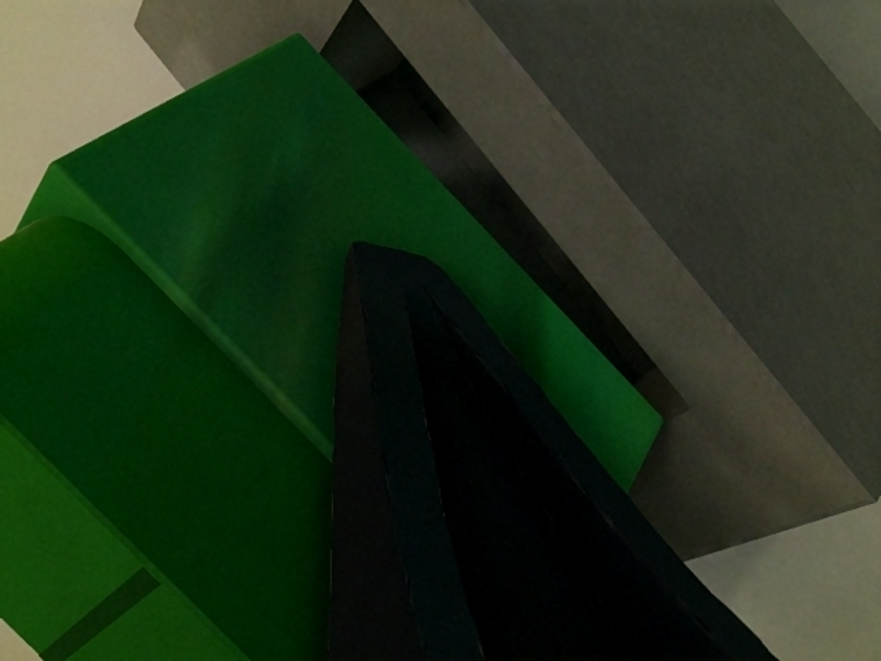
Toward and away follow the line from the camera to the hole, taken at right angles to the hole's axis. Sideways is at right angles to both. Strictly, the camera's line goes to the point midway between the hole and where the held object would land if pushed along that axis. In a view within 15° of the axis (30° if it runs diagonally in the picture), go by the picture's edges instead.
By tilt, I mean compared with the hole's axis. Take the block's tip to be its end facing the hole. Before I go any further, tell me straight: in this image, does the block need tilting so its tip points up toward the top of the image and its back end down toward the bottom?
No

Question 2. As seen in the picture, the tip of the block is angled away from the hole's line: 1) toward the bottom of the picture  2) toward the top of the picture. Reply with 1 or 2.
2

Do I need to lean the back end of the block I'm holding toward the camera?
No.

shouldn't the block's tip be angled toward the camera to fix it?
yes
